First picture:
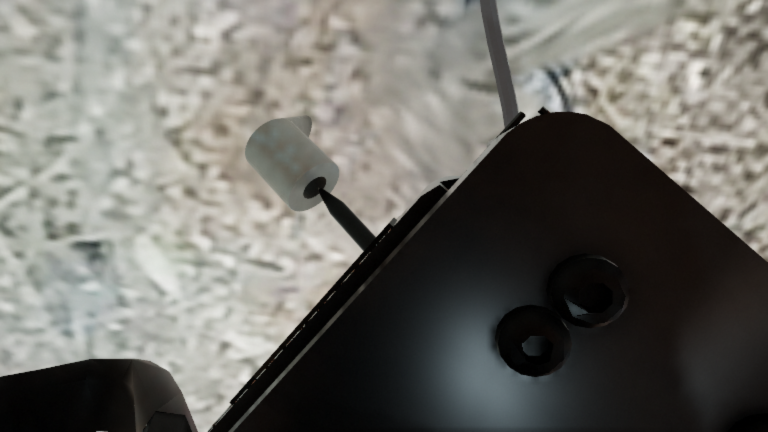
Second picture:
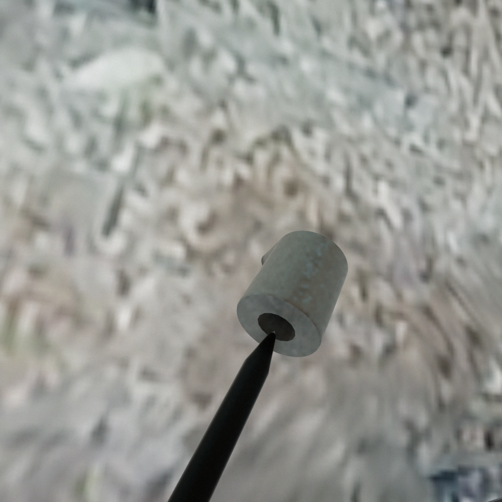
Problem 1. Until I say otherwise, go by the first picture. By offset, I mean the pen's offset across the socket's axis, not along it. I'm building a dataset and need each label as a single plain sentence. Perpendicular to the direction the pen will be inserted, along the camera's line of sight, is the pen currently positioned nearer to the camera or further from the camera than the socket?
It is positioned further from the camera.

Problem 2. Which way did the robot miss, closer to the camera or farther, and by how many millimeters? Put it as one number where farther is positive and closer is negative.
+1.2 mm

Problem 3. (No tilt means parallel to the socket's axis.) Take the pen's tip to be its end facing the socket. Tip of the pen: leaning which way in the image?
Right

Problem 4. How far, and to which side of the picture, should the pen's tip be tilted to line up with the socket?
2° to the left

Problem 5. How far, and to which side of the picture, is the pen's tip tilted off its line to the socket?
2° to the right

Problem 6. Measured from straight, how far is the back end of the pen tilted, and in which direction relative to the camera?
3°, toward the camera

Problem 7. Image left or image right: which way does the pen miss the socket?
Image right
